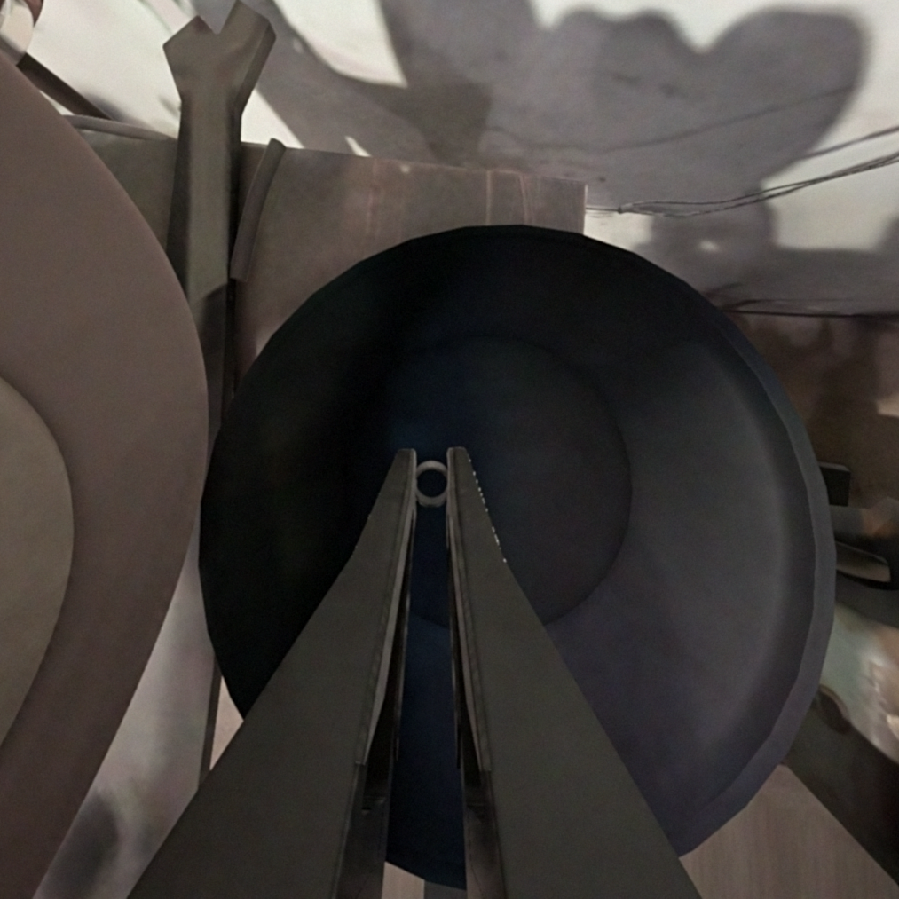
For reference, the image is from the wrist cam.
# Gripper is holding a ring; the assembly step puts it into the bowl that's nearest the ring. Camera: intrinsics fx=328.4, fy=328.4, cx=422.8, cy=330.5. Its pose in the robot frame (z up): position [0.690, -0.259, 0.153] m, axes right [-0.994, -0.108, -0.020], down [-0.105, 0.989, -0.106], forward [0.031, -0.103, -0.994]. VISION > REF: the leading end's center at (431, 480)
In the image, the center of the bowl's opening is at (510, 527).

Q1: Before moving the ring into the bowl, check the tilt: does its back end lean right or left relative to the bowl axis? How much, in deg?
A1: 1° left
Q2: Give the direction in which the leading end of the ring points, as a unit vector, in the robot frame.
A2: [-0.02, -0.01, -1.00]
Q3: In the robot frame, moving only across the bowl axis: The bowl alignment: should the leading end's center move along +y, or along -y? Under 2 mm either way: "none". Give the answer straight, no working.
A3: +y
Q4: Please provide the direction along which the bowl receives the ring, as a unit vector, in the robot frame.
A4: [0.00, 0.00, -1.00]
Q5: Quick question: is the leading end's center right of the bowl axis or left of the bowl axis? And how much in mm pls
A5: 19 mm left
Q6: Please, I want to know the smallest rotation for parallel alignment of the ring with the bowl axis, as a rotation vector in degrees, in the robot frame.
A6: [1, -1, 0]
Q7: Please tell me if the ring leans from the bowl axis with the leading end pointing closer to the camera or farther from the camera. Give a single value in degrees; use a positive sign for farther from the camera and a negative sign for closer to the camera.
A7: 0
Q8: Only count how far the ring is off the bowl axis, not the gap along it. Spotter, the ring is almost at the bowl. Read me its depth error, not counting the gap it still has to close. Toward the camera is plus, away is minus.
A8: +20 mm
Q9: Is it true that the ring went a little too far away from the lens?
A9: No
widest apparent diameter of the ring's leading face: 40 px
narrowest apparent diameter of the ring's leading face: 38 px
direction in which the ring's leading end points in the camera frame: [0.04, 0.09, 0.99]
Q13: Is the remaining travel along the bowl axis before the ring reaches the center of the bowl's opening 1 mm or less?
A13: yes
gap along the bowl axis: 1 mm
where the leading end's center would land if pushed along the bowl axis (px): (431, 480)
